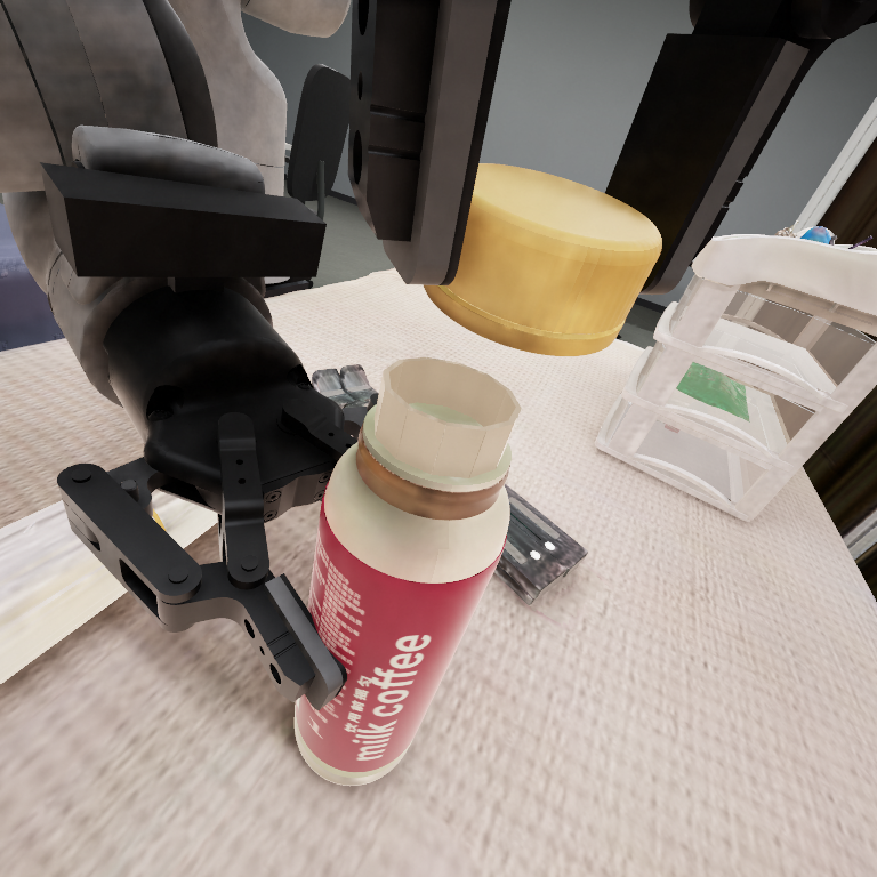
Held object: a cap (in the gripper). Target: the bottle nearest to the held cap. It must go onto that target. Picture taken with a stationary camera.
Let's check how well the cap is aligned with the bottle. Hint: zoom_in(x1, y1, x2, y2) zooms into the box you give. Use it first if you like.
zoom_in(320, 80, 700, 460)
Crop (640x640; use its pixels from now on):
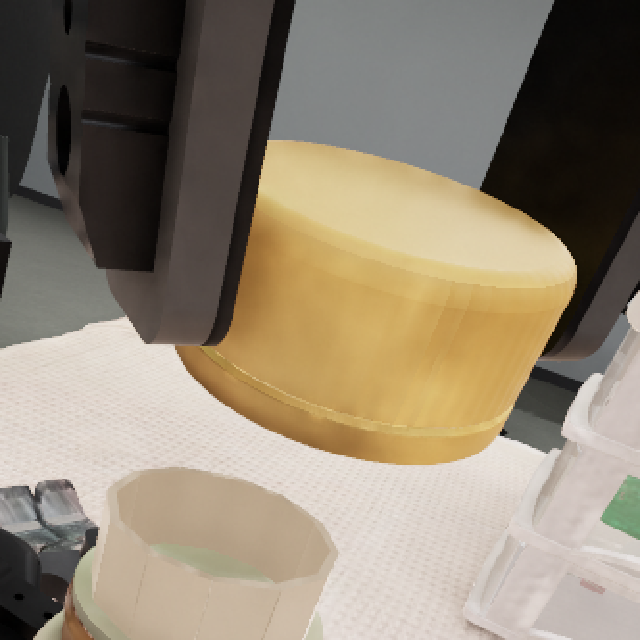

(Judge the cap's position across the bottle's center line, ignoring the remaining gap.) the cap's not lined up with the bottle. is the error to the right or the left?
to the right

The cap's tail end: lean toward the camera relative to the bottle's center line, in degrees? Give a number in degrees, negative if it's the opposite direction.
11

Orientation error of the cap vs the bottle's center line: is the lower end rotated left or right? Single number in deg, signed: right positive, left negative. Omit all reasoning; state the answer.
0

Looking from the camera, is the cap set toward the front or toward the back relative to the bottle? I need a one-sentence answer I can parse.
It is set toward the front.

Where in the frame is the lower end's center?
(337, 367)

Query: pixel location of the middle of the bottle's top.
(225, 520)

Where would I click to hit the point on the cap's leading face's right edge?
(499, 417)

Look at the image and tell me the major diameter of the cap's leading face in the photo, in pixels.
340 px

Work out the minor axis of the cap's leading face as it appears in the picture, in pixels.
147 px

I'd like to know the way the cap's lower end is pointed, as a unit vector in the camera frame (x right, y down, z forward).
[-0.20, 0.69, 0.69]

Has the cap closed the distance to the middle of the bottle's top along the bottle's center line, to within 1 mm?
No

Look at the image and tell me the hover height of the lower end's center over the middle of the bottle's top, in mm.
25.3 mm

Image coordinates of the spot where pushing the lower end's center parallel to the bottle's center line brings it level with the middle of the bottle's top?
(273, 547)
